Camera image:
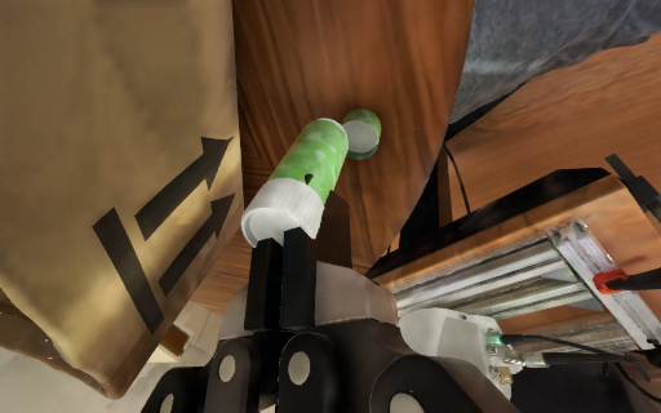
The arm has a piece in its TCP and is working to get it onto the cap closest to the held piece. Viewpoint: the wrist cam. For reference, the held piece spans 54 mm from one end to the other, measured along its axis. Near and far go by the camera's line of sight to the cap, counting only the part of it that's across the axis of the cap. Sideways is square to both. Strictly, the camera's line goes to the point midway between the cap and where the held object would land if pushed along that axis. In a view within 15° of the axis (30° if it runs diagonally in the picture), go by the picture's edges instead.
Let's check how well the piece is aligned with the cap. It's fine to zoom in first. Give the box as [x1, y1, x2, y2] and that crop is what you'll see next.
[160, 10, 430, 280]
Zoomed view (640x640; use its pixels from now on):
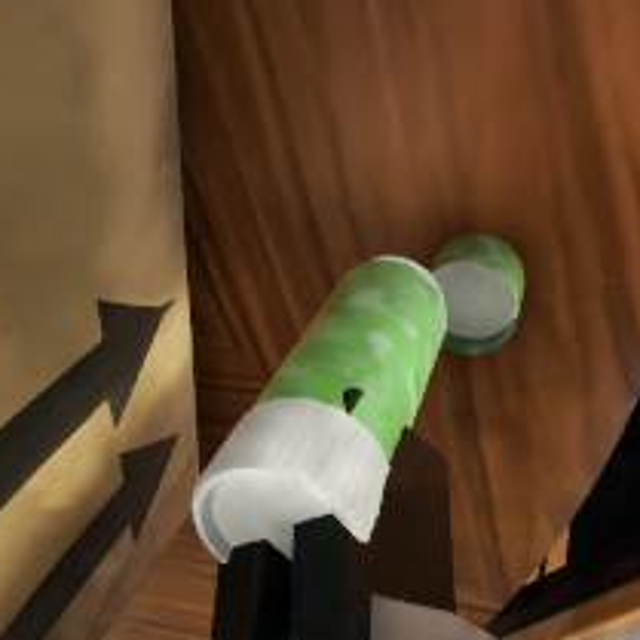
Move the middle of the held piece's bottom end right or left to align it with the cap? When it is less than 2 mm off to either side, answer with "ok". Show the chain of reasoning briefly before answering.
Leading end at (396, 302), cap at (470, 297)
Gap along the axis ≈ 18.3 mm
Pushed straight on, it lands at (420, 256)
Its miss has a component of 62.1 px left
Scale that way ≈ 5.5 px/mm
Offset = 62.1 / 5.5 = 11.3 mm
So: right
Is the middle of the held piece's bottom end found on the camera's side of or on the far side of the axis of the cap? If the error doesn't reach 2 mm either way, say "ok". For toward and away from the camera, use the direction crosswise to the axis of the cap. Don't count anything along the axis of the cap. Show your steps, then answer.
Leading end at (396, 302), cap at (470, 297)
Gap along the axis ≈ 18.3 mm
Pushed straight on, it lands at (420, 256)
Its miss has a component of 16.2 px towards the camera
Scale that way ≈ 5.11 px/mm
Offset = 16.2 / 5.11 = 3.2 mm
So: camera's side
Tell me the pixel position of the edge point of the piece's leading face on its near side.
(413, 257)
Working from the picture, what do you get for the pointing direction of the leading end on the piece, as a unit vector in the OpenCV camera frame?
[0.22, -0.62, 0.75]
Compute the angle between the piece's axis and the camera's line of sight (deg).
29
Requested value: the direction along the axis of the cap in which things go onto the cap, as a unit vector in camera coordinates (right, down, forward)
[0.23, -0.62, 0.75]
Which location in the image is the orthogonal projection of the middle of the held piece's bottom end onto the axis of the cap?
(452, 346)
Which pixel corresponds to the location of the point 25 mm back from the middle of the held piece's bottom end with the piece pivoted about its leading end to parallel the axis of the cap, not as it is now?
(351, 385)
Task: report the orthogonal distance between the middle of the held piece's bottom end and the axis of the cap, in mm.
11.7
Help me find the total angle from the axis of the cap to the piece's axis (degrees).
1
